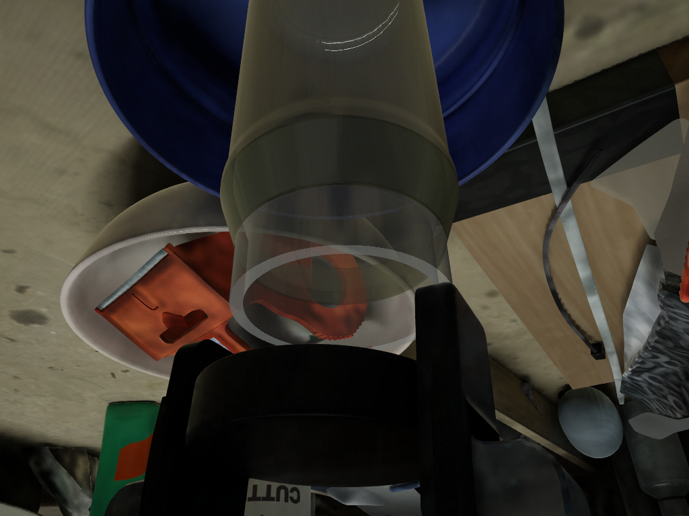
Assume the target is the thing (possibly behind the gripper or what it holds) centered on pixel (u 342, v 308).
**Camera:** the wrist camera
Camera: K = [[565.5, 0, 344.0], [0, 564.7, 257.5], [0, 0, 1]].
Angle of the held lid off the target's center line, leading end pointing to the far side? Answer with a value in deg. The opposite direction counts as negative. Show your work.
If it were straight, the held lid would be seen about 70° from end-on
It's seen about 70° from end-on
Its tail end leans 70 - 70 = 0°
=> 0

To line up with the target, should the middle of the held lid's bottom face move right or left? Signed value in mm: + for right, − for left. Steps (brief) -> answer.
Leading end at [326, 398], target at [342, 308]
Gap along the axis ≈ 10.9 mm
Pushed straight on, it lands at [326, 346]
Its miss has a component of 16.0 px left
Scale that way ≈ 5.2 px/mm
Offset = 16.0 / 5.2 = 3.1 mm
=> 3.1

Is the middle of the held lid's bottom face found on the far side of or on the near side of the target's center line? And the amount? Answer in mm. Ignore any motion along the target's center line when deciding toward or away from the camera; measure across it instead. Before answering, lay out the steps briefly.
Leading end at [326, 398], target at [342, 308]
Gap along the axis ≈ 10.9 mm
Pushed straight on, it lands at [326, 346]
Its miss has a component of 37.3 px to the far side
Scale that way ≈ 2.34 px/mm
Offset = 37.3 / 2.34 = 15.9 mm
=> far side, 15.9 mm

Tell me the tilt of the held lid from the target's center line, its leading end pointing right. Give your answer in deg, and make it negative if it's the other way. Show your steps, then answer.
Leading end at [326, 398]
10 mm back along its center line: [324, 450]
If it were straight, that would be at [326, 450]
The difference has a component of 3.0 px left
At about 5.45 px/mm, that's 3.0 / 5.45 = 0.6 mm
Its tail end leans asin(0.6 / 10) = 3° that way, so its leading end points right
=> 3

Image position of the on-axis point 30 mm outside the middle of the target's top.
[345, 483]

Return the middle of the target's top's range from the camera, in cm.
10.3 cm

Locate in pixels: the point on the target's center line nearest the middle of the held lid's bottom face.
[343, 365]
